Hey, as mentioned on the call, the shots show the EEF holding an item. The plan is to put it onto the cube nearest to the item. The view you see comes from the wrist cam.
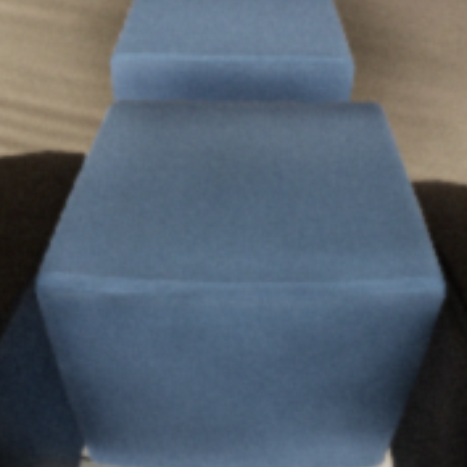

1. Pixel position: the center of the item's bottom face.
(244, 205)
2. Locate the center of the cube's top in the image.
(229, 158)
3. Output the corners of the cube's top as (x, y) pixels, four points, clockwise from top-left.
(104, 57), (357, 64), (331, 236), (126, 229)
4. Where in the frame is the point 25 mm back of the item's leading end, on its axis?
(242, 384)
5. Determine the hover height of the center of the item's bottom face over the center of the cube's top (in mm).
9.0 mm
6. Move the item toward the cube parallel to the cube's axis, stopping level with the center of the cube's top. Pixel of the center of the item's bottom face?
(246, 157)
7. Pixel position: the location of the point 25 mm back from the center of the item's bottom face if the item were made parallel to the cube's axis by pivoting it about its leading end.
(238, 397)
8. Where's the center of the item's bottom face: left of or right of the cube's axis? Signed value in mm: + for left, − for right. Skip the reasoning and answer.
-2.1
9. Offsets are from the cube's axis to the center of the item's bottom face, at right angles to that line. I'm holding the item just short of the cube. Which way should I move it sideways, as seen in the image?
Left.
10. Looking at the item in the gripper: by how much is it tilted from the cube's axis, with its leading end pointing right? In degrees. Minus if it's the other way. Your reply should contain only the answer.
0
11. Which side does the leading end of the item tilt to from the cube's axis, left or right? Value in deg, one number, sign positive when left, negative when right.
0
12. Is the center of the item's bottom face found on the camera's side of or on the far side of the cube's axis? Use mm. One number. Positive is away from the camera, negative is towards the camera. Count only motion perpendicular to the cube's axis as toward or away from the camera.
-0.4
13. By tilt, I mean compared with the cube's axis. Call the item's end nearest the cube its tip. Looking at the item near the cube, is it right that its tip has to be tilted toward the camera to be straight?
Yes
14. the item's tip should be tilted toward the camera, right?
yes
